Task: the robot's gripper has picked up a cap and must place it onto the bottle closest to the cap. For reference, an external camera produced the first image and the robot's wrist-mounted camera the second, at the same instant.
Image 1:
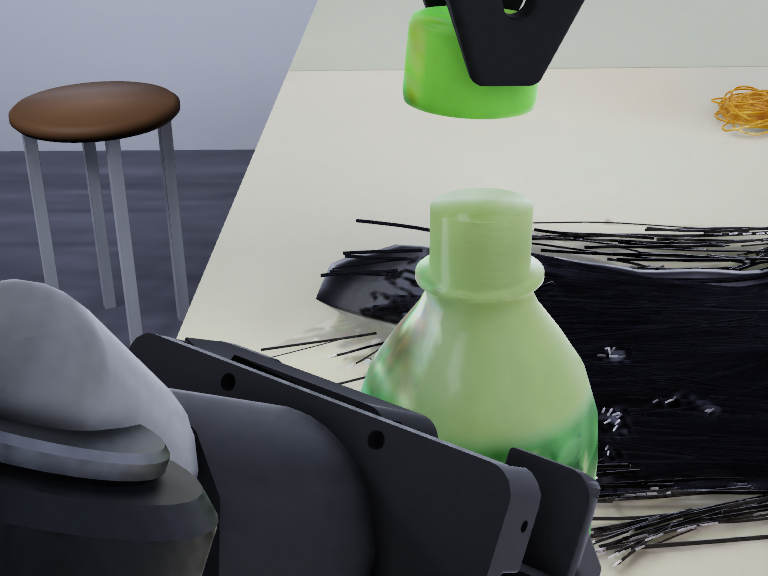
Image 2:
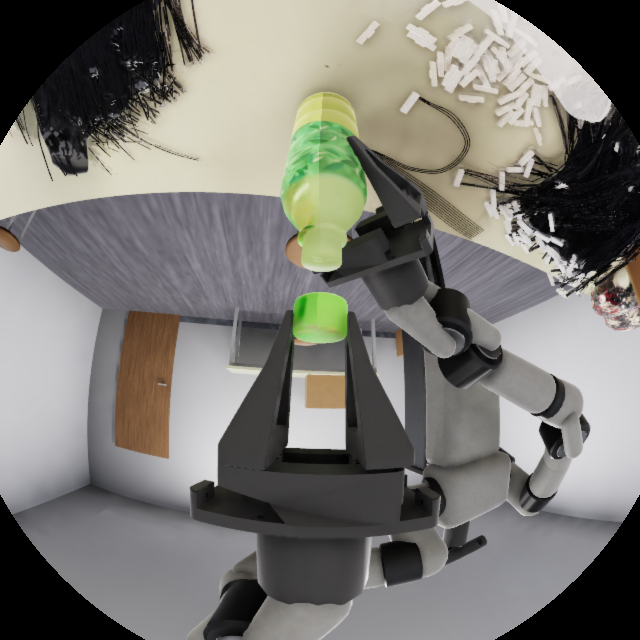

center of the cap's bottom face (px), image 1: [468, 101]
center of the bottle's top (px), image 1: [481, 205]
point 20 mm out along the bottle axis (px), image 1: [483, 122]
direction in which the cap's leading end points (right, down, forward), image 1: [-0.04, 0.91, 0.41]
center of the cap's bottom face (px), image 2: [320, 304]
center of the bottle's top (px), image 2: [321, 262]
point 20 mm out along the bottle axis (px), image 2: [321, 293]
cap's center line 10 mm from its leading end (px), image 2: [320, 320]
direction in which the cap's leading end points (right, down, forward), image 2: [0.03, -0.93, 0.37]
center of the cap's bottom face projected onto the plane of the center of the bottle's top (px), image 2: [321, 265]
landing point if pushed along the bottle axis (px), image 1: [467, 206]

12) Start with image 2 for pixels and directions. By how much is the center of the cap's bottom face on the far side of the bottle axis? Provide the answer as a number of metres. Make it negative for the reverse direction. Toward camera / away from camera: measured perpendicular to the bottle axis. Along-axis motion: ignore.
0.0033

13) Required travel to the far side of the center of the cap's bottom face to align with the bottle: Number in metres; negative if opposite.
-0.0033

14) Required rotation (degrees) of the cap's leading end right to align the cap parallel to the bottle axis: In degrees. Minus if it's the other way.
-0.7

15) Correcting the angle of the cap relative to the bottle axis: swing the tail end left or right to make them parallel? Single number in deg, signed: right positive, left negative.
0.7

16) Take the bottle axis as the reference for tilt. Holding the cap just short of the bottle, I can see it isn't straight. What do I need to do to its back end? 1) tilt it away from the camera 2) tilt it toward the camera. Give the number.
1

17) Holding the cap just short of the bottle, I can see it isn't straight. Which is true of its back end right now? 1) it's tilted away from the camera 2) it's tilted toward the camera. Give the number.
2

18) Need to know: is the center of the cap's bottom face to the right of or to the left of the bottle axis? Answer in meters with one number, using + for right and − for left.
0.0000

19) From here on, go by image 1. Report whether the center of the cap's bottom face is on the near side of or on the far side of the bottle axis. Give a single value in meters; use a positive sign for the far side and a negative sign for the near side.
-0.0008
